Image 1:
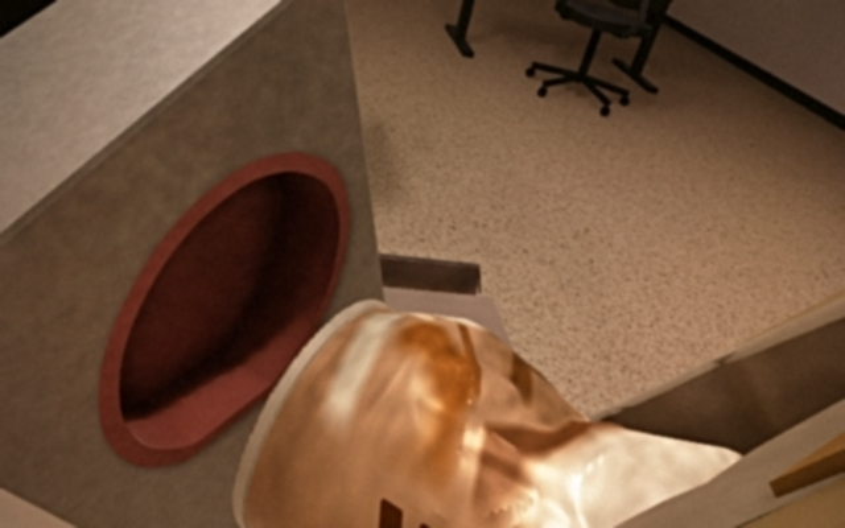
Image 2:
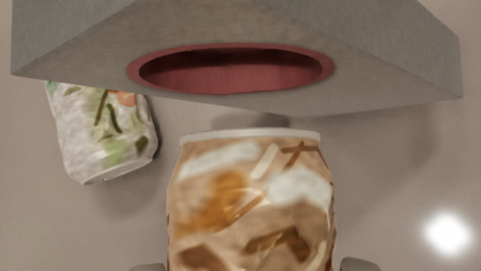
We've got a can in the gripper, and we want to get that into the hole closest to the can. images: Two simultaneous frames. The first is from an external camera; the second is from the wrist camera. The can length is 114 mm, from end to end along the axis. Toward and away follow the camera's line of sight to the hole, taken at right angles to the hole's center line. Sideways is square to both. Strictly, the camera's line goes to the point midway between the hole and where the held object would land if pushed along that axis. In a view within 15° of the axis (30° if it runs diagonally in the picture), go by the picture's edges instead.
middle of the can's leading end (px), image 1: (319,412)
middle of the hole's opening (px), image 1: (247,312)
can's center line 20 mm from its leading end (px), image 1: (397,458)
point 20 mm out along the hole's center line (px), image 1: (323,356)
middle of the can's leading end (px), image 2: (249,136)
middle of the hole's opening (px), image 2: (231,75)
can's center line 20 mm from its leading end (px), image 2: (251,187)
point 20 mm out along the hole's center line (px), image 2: (232,130)
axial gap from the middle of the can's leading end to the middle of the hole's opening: 0.0208 m
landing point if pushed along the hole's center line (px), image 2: (248,84)
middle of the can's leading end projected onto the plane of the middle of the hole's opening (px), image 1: (246,366)
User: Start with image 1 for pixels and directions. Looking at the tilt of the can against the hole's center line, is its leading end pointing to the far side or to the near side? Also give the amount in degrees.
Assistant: 1° to the far side
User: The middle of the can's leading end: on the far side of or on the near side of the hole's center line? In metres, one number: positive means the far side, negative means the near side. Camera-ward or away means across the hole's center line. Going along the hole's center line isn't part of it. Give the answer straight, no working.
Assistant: 0.0135
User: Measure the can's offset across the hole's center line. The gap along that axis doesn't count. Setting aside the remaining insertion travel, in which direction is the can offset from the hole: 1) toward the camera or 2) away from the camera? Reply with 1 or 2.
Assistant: 2
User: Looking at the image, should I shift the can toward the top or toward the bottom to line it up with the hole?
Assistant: Shift it toward the top of the image.
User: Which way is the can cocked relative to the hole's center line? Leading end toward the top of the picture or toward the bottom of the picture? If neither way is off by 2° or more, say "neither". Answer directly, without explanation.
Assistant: neither
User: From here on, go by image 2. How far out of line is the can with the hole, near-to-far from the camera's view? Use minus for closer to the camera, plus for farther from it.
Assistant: +15.6 mm
